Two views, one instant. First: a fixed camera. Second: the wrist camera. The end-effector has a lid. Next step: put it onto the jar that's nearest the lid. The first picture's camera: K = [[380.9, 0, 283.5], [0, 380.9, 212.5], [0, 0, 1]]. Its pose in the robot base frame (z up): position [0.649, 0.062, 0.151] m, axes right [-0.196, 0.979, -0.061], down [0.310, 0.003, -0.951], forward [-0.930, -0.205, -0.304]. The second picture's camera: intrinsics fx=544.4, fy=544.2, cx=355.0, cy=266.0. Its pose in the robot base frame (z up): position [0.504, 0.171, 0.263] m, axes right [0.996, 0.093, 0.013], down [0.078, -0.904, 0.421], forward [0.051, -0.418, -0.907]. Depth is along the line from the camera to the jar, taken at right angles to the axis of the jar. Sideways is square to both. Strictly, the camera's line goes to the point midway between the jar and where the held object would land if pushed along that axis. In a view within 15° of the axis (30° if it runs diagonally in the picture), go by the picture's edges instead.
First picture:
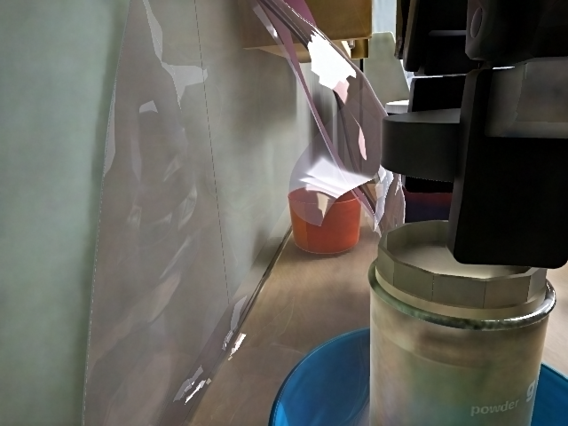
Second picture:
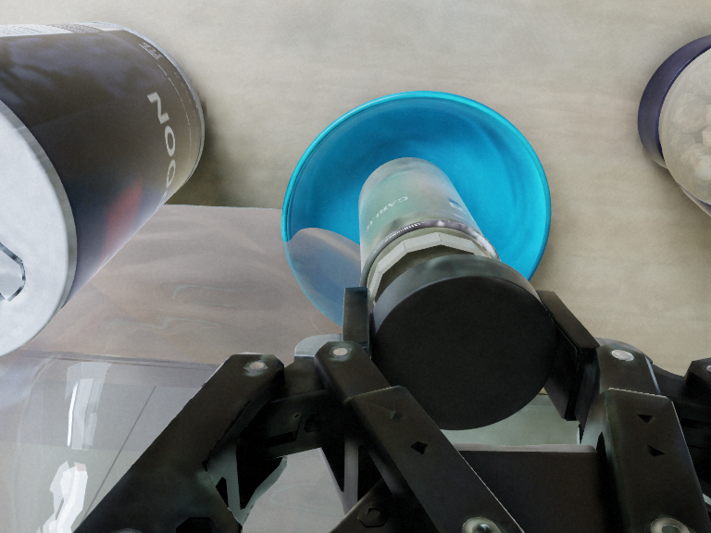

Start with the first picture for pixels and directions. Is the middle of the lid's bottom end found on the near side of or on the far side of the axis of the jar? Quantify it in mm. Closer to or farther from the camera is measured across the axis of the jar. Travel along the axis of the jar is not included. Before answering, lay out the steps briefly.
The first picture: leading end at x=478, y=161, jar at x=456, y=244
The second picture: leading end at x=455, y=333, jar at x=436, y=302
Let g be the gap along the axis, d the offset away from the first picture's camera, and s the offset to the right in the first picture
s ≈ 3.6 mm
In the first picture it looks 22.3 mm out along the axis: 0.93 g + 0.37 d - 0.01 s = 22.3
In the second picture it looks 2.6 mm across the axis (right is positive): -0.79 d + 0.62 s = 2.6
Solving: g = 24.2 mm, d = -0.5 mm
=> Near side, 0.5 mm
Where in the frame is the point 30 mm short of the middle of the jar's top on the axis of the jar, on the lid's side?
x=464, y=139
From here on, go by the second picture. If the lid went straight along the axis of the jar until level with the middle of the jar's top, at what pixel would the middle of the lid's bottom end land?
x=441, y=294
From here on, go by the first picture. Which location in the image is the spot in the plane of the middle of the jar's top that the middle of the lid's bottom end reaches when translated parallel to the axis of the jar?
x=469, y=246
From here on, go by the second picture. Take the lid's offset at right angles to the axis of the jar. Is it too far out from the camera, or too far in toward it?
Too far in toward the camera, 2.5 mm.
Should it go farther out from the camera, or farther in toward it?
Farther out from the camera, 2.5 mm.
